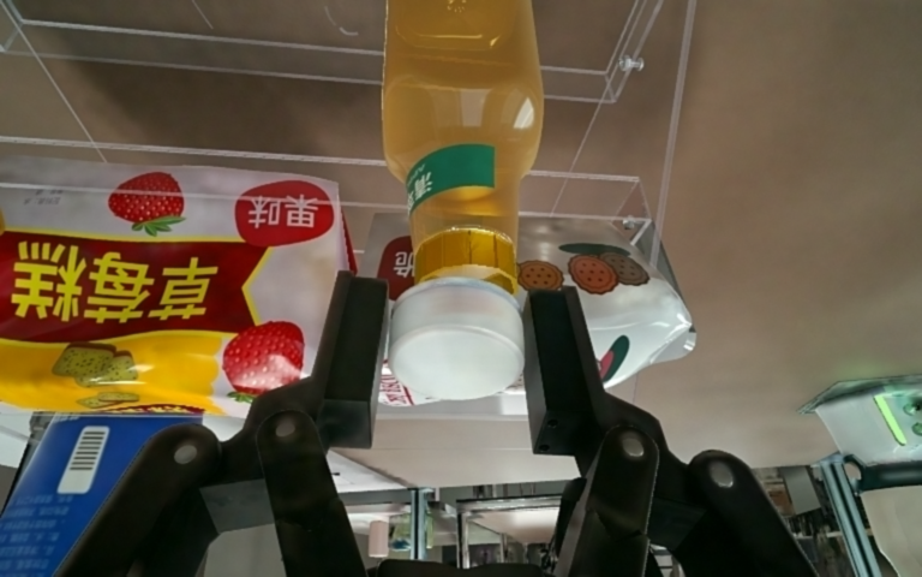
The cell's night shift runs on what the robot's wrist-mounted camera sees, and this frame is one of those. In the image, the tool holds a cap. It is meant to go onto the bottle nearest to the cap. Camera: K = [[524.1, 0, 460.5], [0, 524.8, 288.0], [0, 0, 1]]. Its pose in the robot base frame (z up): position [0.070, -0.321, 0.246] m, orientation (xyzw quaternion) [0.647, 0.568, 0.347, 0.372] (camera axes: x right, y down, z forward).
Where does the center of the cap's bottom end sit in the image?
(456, 319)

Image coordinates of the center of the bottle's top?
(466, 291)

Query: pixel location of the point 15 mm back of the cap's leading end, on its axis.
(456, 362)

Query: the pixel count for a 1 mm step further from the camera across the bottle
1.5

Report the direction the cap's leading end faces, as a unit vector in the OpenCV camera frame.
[0.01, -0.76, 0.65]

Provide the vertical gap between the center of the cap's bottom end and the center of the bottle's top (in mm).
12 mm

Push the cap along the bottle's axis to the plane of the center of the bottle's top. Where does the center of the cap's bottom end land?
(455, 283)

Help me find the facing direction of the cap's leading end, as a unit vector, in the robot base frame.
[0.20, 0.01, -0.98]

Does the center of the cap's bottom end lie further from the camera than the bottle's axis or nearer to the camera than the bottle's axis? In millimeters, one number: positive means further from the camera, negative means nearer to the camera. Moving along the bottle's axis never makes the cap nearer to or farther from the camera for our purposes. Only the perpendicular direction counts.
-5

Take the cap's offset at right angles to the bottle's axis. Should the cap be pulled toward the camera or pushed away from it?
pushed

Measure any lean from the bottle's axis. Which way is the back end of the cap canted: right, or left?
It's canted left.

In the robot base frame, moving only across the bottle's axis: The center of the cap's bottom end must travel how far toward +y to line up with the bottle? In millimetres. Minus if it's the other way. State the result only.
3

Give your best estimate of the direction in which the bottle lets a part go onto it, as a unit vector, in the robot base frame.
[0.00, 0.00, -1.00]

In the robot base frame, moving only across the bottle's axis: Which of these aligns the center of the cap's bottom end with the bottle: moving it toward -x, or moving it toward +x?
+x

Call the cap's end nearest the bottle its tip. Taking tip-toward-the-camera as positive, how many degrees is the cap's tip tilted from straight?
-12 degrees

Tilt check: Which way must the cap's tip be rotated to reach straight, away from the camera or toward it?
The tip must be rotated 12° toward the camera.
